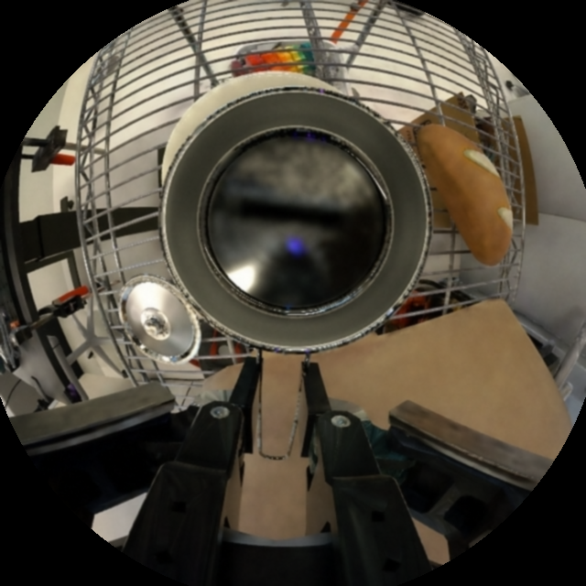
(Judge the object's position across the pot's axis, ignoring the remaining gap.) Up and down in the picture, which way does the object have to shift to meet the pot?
Up

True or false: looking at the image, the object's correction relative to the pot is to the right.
False

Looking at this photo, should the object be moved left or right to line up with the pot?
It should be moved left.

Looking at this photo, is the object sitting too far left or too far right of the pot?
It's sitting too far right.

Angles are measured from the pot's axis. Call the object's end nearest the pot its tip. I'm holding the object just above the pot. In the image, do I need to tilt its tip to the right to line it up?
No

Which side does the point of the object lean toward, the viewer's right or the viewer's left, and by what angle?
The viewer's right, 3°

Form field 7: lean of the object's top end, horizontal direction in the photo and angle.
Left, 3°

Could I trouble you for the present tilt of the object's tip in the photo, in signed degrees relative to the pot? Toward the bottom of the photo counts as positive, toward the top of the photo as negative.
+6°
